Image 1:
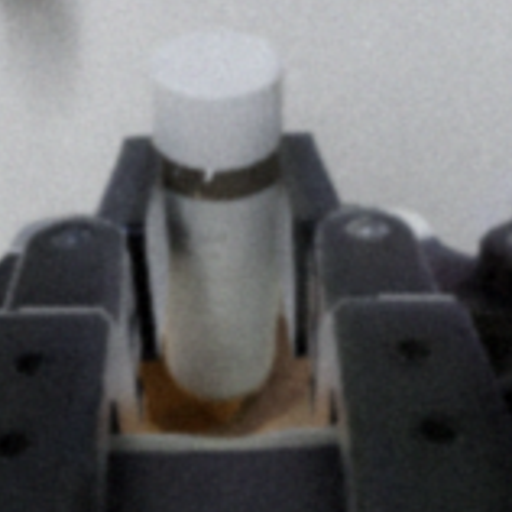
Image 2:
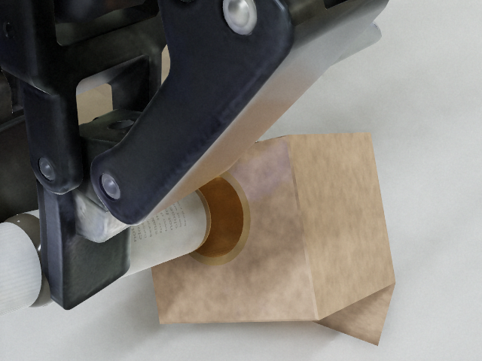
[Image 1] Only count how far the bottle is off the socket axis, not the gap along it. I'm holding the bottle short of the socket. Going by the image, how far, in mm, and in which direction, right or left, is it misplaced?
7.4 mm, right
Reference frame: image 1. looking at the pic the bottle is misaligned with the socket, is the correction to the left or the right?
to the left
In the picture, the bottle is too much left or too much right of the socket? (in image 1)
Too much right
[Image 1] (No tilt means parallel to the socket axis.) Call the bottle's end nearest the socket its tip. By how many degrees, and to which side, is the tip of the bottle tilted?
2° to the right
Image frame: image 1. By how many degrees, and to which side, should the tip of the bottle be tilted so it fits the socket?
2° to the left
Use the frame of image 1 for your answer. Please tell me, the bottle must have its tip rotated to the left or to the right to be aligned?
To the left.
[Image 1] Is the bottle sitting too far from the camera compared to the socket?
Yes
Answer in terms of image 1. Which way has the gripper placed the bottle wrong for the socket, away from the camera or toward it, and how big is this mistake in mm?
Away from the camera, 3.9 mm.
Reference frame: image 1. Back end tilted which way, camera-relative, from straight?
Away from the camera.
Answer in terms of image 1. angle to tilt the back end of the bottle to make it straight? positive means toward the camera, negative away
+4°
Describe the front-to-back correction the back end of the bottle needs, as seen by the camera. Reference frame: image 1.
Leaning toward the camera
